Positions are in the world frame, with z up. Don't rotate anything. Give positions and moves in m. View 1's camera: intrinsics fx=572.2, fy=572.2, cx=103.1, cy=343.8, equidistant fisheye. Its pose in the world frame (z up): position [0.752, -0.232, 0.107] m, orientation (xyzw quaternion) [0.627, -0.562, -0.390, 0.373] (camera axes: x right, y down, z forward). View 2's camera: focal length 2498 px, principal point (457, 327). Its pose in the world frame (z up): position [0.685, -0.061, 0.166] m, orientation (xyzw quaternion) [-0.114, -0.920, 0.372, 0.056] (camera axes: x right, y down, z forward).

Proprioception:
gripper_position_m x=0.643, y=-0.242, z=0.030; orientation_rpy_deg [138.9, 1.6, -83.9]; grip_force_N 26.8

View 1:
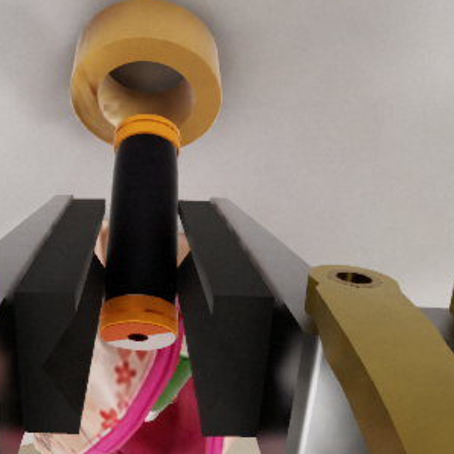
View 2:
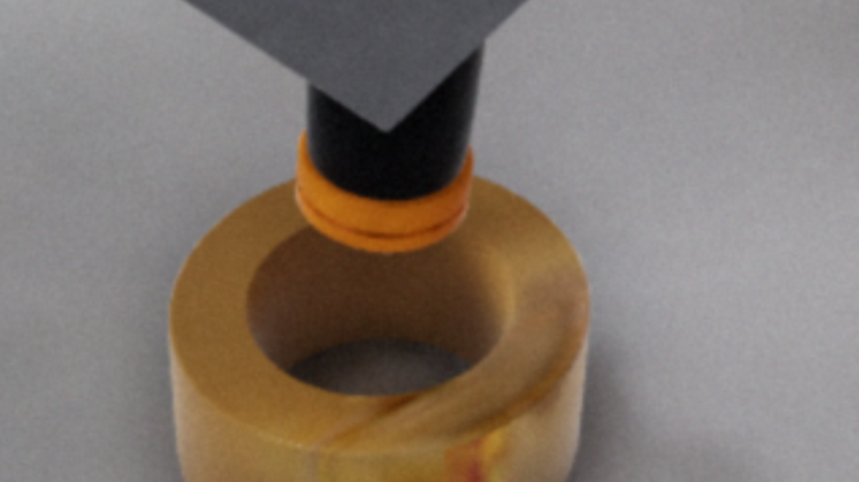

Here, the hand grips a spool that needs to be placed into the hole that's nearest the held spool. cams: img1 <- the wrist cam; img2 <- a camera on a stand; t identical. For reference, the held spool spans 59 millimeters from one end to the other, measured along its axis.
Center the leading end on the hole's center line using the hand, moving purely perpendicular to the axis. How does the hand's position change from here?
x=0.000, y=0.001, z=0.000

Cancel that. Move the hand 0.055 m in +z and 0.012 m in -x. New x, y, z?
x=0.631, y=-0.242, z=0.085
